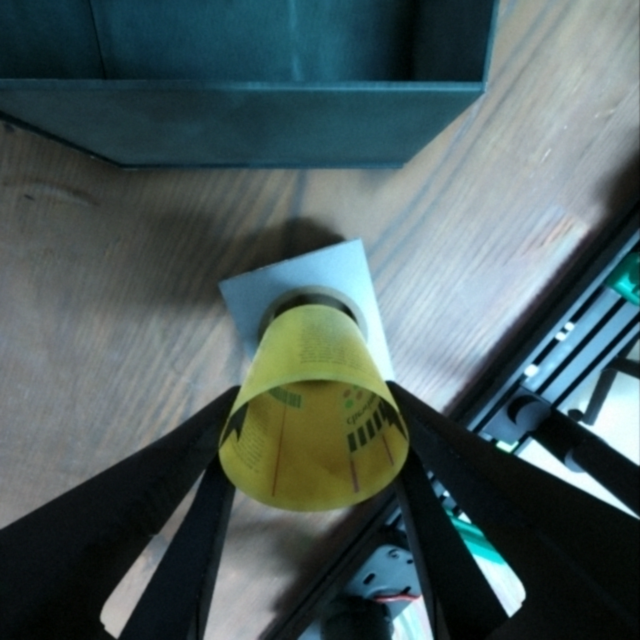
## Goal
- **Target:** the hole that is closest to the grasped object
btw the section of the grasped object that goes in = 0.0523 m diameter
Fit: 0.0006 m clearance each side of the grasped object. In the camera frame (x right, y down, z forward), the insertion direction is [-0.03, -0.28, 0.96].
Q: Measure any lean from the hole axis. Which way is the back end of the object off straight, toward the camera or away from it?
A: Away from the camera, by 6°.

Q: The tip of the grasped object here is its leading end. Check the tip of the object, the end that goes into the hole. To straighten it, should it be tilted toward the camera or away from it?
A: Away from it

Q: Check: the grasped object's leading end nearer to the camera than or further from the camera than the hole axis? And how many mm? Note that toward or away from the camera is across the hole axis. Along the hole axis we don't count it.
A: 0 mm

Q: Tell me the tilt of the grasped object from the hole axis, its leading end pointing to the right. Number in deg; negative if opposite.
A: 0
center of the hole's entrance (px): (313, 338)
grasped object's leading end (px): (312, 346)
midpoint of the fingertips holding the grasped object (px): (313, 394)
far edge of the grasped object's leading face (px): (313, 384)
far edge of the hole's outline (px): (313, 380)
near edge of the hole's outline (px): (312, 291)
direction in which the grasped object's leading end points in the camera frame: [-0.04, -0.38, 0.92]
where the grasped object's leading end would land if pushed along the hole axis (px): (312, 339)
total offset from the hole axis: 1 mm
